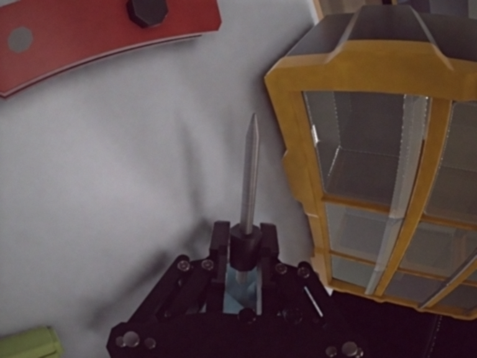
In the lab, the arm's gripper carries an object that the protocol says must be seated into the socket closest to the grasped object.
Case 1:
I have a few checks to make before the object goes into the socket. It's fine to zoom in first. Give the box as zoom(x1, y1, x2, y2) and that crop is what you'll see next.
zoom(160, 180, 310, 330)
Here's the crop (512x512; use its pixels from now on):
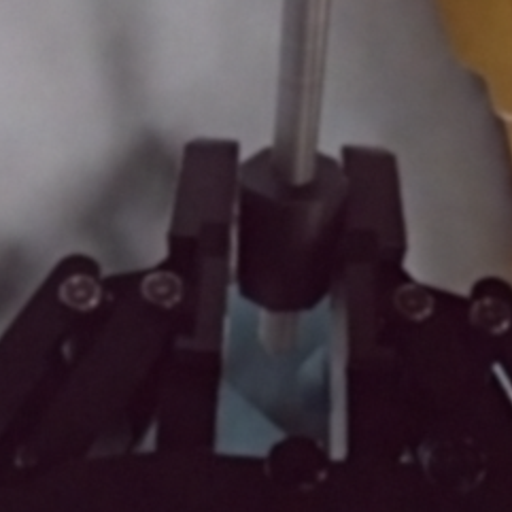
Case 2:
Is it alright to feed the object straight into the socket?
Not yet. Swing the object's rear end 7.8° to the left, pivoting on its leading end. Move the object 0.0117 m to the right and 0.0036 m toward the viewer. Then push it straight in.
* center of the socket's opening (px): (353, 379)
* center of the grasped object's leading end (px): (277, 349)
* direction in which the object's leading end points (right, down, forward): [-0.05, 0.93, 0.37]
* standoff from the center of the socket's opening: 0.0046 m
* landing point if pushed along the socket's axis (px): (279, 368)
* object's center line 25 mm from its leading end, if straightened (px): (263, 227)
